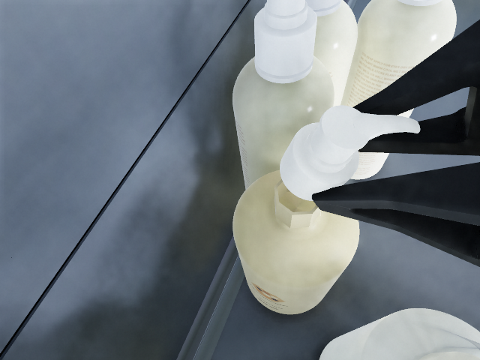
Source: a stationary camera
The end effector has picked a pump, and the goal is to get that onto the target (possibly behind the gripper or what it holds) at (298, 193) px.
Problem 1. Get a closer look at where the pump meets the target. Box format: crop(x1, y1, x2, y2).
crop(210, 60, 390, 240)
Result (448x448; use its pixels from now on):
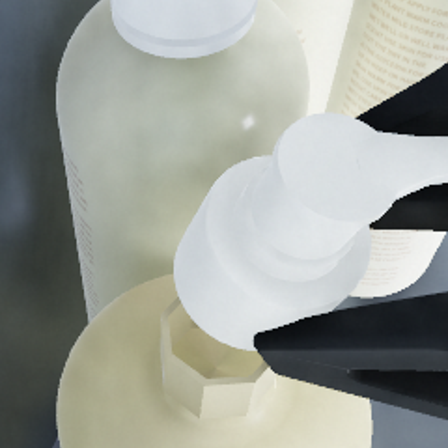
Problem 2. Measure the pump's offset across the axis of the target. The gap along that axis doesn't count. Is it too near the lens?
No
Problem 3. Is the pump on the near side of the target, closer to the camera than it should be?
No
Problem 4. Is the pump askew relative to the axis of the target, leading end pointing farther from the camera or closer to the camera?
Farther
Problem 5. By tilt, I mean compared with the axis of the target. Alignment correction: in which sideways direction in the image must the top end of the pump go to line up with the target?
Left
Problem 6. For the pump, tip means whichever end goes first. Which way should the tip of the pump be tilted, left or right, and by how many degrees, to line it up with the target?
Right, 13 degrees
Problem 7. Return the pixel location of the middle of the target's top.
(221, 331)
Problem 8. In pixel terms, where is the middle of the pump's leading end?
(250, 276)
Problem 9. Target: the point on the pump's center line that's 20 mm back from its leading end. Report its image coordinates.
(288, 228)
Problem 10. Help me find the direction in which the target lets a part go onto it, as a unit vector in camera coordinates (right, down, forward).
[0.09, 0.52, 0.85]
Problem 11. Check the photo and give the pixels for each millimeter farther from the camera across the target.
4.6
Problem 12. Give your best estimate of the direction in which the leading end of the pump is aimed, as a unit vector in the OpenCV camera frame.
[-0.10, 0.37, 0.93]
